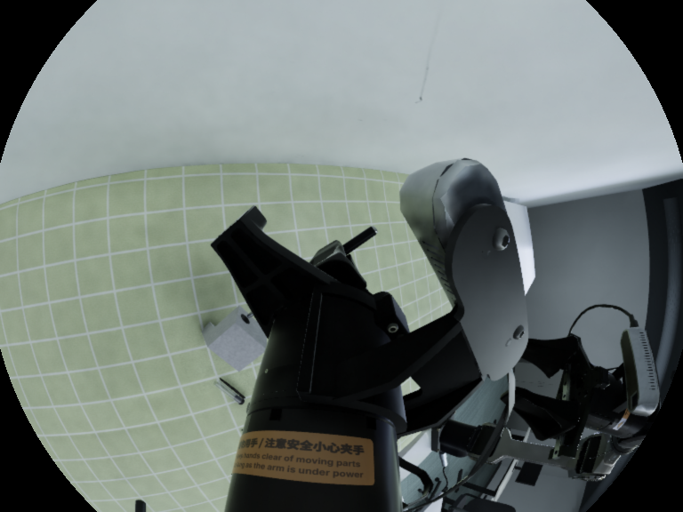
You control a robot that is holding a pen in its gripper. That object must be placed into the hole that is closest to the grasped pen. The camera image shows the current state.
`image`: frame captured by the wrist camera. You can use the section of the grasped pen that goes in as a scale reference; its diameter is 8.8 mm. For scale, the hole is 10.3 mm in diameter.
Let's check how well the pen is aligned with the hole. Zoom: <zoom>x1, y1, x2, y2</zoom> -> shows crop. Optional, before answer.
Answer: <zoom>200, 270, 300, 370</zoom>
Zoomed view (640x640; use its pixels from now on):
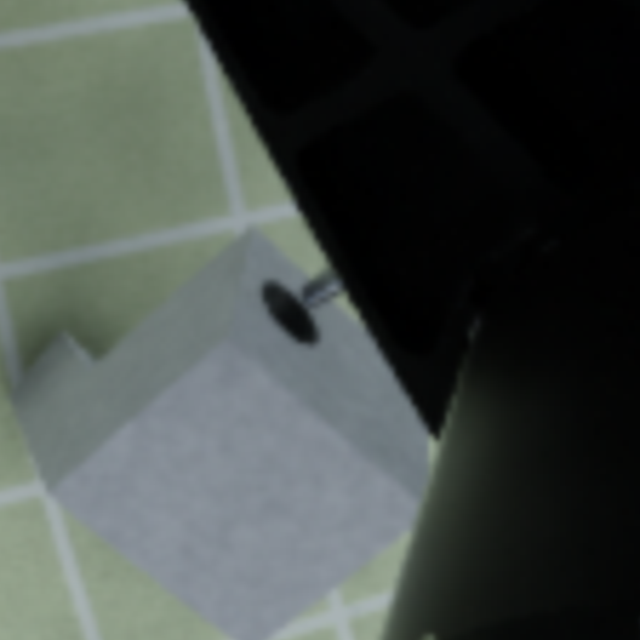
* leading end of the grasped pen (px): (307, 299)
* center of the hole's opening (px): (290, 313)
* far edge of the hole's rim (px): (300, 304)
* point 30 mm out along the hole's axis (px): (442, 183)
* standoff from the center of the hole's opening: 3.6 mm
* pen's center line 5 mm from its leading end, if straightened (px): (331, 278)
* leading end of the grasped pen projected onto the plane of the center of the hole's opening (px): (289, 313)
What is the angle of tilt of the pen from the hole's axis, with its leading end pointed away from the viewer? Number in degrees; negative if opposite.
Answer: 8
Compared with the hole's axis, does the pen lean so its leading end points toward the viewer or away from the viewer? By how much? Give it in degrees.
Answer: 8° away
